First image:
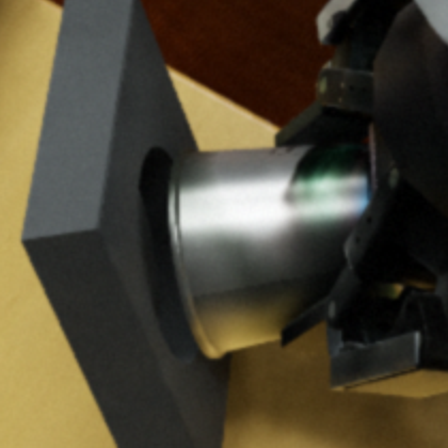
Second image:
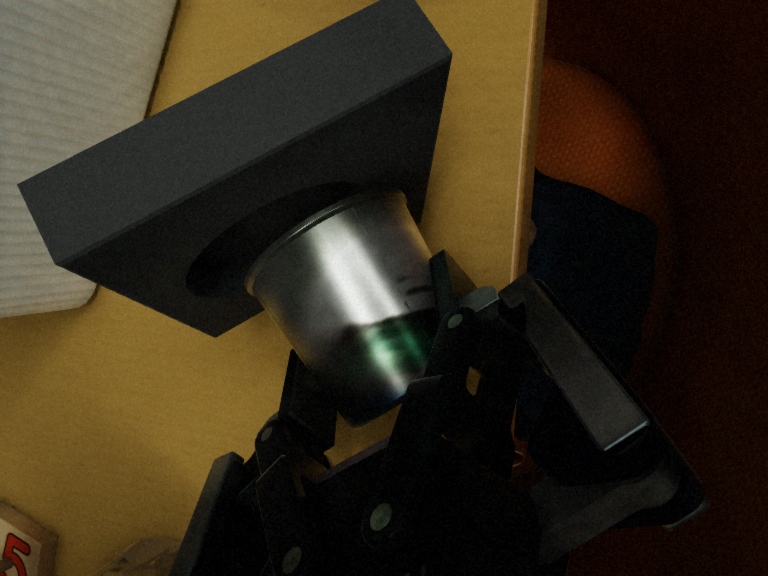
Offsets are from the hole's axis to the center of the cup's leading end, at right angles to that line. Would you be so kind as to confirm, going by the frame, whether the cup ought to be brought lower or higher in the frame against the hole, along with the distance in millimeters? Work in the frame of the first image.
Higher, 0.8 mm
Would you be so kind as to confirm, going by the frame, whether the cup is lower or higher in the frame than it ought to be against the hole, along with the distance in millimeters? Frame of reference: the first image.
Lower, 0.8 mm
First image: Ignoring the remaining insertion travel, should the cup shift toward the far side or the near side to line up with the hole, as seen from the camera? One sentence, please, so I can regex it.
It should shift toward the near side.
